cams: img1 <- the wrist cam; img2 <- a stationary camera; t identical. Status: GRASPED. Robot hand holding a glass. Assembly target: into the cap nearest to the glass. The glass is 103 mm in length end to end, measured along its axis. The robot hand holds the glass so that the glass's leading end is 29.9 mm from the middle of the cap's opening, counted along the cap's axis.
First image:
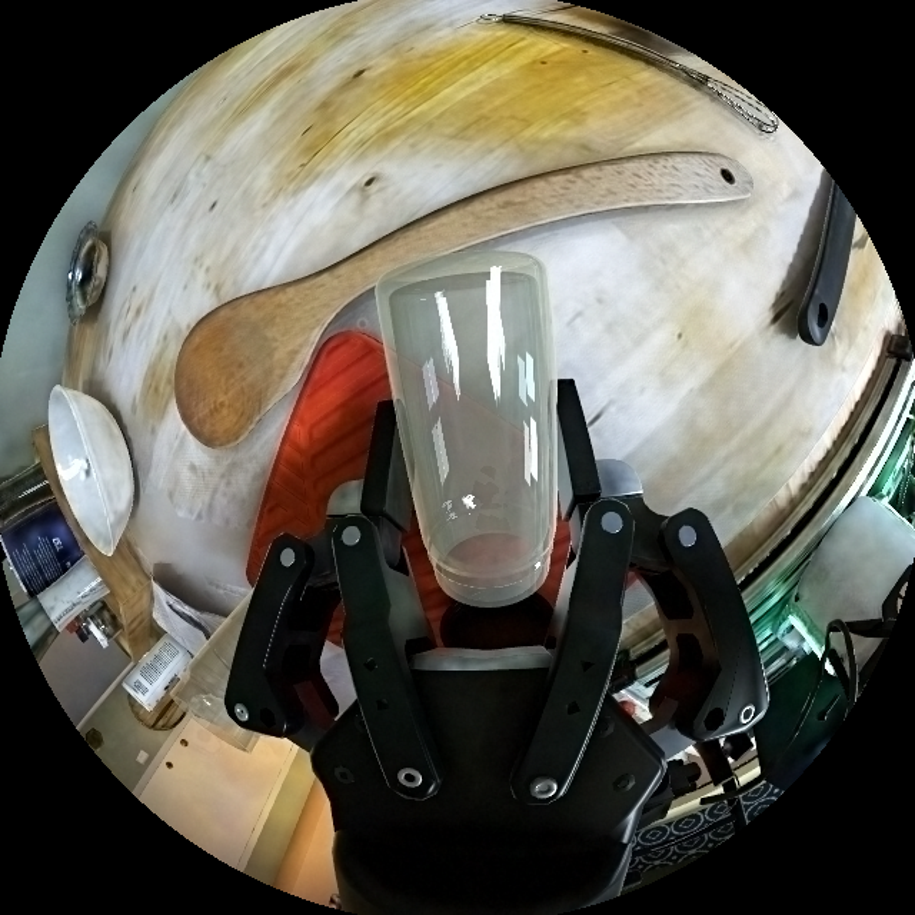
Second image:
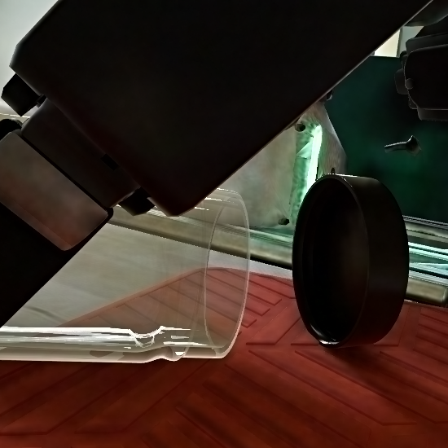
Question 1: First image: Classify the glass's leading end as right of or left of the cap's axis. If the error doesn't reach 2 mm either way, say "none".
none
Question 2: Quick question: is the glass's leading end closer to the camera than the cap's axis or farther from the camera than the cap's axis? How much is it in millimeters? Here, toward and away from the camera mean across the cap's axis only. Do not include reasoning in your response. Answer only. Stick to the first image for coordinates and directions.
3.4 mm farther
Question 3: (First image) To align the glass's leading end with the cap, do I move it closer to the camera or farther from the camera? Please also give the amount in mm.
3.4 mm closer
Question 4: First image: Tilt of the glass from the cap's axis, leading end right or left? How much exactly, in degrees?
1 degree left
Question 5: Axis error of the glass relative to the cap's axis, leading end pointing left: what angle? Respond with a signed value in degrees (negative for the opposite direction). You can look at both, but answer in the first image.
1
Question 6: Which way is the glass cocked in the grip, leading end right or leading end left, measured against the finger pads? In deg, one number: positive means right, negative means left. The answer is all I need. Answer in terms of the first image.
-1
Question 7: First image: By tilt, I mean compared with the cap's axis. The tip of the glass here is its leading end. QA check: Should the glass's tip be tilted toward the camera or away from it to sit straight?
The tip should be tilted 7° toward the camera.
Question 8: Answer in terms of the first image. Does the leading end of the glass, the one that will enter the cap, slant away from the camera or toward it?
away
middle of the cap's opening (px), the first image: (497, 621)
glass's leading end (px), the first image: (492, 563)
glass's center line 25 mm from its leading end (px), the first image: (487, 511)
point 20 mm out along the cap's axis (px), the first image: (493, 588)
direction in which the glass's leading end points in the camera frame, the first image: [0.12, 0.90, 0.41]
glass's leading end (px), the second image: (223, 275)
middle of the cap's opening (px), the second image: (324, 262)
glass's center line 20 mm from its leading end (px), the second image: (145, 267)
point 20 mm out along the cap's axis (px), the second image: (259, 263)
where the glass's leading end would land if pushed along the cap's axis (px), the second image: (323, 273)
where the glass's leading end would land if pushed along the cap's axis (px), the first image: (497, 615)
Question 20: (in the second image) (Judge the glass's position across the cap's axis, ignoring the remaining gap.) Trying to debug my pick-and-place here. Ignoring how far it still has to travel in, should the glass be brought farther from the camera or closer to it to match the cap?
Closer
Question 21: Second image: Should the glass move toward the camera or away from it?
toward
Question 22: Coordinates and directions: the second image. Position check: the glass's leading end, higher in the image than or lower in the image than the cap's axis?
lower
